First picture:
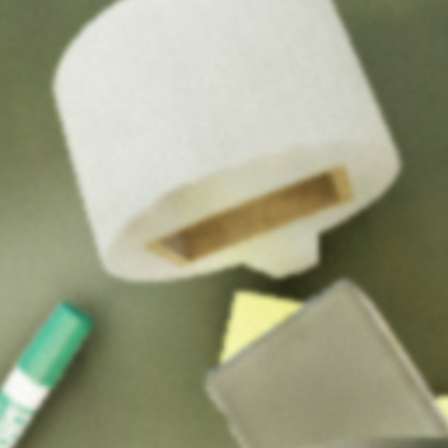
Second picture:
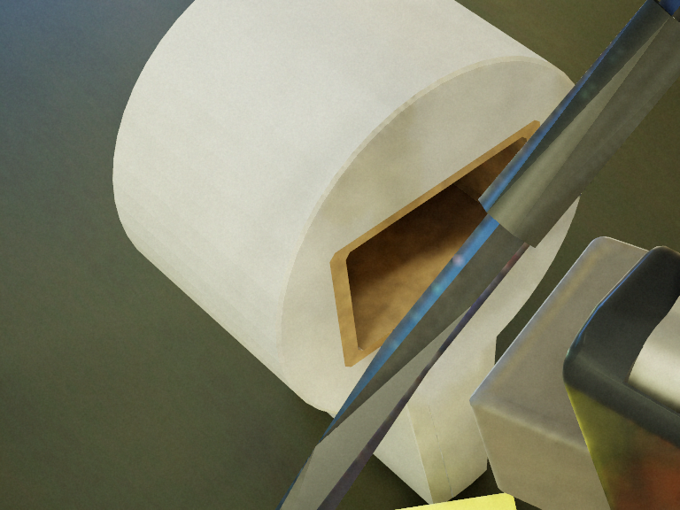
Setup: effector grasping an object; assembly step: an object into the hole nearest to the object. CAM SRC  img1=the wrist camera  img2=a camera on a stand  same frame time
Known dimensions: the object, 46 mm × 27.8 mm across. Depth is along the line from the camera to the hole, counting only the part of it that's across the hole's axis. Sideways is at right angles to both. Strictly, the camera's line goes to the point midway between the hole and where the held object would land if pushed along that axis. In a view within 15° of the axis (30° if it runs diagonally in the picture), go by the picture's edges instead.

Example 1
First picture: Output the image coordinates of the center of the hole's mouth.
[254, 219]
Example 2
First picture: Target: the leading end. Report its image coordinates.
[287, 334]
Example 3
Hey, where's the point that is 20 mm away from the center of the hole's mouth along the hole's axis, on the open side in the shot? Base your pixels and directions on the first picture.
[278, 285]
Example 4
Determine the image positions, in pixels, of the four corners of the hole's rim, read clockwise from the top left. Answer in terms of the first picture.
[156, 241], [331, 171], [341, 202], [190, 261]
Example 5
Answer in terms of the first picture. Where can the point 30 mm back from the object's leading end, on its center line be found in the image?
[345, 426]
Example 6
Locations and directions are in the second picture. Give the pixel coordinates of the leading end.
[544, 359]
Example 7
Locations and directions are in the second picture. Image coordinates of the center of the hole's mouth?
[442, 244]
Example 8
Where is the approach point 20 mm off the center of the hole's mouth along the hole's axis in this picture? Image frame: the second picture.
[511, 297]
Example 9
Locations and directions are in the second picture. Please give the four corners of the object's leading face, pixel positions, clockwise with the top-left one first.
[596, 229], [617, 324], [493, 489], [463, 399]
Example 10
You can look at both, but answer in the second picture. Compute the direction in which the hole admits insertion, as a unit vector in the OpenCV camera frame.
[-0.63, -0.52, 0.58]
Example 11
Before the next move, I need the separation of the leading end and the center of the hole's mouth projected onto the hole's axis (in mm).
32.3 mm
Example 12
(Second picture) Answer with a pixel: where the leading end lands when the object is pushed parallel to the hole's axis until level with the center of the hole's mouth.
[433, 271]
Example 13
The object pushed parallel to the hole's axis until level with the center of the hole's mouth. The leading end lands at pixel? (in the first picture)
[248, 228]
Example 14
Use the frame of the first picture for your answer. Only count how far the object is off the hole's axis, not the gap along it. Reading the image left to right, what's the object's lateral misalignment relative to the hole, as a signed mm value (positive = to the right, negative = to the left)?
-2.2 mm
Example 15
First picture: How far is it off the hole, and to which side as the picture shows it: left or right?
2.2 mm to the left
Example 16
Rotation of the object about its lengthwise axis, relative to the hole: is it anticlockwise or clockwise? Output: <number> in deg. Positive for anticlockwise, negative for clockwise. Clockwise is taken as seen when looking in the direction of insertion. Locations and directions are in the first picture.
6
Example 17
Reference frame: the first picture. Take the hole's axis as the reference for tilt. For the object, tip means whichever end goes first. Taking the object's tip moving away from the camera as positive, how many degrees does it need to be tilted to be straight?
-10°
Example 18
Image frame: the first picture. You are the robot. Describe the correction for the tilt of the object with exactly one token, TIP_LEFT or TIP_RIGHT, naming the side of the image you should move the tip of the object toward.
TIP_RIGHT
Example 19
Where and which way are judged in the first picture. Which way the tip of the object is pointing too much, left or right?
It points too much to the left.
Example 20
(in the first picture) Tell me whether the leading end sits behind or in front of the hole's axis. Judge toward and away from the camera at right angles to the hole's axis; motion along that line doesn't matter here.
behind
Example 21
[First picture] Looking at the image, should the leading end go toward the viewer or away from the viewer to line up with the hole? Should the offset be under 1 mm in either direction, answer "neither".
toward
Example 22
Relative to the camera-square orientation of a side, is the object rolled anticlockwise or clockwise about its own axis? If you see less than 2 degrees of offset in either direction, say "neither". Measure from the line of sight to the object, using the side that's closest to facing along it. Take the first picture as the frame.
anticlockwise
